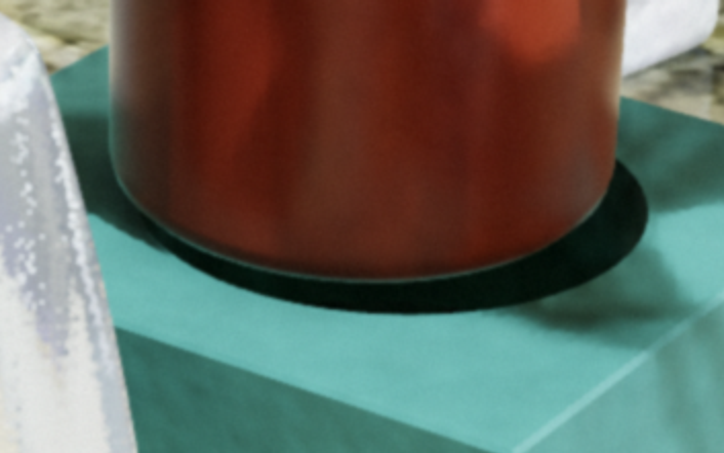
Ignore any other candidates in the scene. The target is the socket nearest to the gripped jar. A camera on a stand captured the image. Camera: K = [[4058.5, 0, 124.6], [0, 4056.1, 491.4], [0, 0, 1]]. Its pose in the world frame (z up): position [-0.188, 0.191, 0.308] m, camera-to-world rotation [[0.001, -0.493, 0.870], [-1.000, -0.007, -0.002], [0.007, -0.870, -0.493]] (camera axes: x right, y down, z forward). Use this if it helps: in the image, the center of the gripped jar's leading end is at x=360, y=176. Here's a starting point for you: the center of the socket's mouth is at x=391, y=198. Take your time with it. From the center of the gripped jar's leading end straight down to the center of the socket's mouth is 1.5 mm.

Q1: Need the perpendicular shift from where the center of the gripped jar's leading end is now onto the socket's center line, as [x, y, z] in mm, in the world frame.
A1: [-4.3, -4.3, 0.0]

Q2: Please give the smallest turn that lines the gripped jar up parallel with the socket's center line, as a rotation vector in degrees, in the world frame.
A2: [0, 2, 0]

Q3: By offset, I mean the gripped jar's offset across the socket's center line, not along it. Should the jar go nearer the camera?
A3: Yes

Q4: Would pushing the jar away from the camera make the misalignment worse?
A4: Yes

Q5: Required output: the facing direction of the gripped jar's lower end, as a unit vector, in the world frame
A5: [0.03, 0.00, -1.00]

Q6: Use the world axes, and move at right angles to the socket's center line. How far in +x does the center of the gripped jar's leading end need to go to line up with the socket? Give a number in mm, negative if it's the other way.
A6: -4

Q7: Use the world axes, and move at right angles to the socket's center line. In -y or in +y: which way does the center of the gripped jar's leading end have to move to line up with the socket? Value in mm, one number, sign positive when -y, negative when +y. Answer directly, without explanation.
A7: 4

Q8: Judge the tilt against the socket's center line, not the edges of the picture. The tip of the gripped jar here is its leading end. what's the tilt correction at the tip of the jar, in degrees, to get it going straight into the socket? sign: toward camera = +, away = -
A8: +2°

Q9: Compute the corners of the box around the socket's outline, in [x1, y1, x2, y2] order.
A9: [137, 95, 647, 314]

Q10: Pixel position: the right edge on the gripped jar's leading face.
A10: x=601, y=185

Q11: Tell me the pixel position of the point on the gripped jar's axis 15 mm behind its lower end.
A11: x=364, y=81

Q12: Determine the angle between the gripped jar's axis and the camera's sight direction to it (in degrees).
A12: 63

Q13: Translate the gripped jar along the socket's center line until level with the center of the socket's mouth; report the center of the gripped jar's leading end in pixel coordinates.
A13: x=359, y=185

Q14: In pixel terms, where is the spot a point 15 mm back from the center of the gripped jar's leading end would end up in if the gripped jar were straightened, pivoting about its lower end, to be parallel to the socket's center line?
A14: x=364, y=79

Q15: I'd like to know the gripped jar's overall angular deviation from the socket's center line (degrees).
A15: 2
